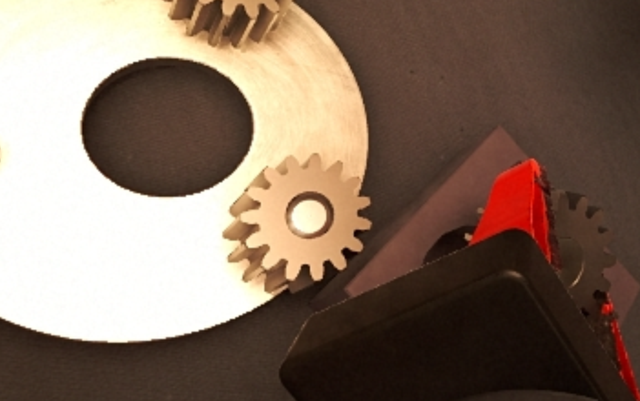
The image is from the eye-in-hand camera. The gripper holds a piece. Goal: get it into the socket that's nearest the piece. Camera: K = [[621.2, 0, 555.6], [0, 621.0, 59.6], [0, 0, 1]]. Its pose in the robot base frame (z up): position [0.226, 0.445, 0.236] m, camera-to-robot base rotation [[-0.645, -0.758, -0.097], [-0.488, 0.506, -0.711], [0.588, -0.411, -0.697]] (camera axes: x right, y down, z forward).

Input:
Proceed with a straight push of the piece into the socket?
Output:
Not yet. Swing the piece's rear end 21 degrees up in the image and 7 degrees away from the camera, pivoting on its leading end. Move the piece 9.1 mm down in the image and 2.2 mm towards the camera. Then push it straight in.
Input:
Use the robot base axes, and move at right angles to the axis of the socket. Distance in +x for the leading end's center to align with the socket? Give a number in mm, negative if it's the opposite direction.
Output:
-6.7
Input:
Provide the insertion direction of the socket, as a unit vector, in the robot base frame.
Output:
[0.00, 0.00, -1.00]
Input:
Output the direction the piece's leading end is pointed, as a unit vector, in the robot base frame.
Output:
[0.26, -0.28, -0.93]
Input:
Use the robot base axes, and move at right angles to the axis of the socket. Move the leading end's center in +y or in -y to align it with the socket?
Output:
+y
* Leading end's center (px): [518, 247]
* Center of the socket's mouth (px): [476, 290]
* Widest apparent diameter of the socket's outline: 136 px
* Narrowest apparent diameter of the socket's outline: 112 px
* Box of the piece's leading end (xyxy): [461, 183, 569, 313]
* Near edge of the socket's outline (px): [418, 310]
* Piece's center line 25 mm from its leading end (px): [562, 263]
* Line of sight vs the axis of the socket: 31 degrees
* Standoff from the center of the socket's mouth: 29.2 mm
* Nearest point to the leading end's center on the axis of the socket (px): [521, 276]
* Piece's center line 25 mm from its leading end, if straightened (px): [563, 230]
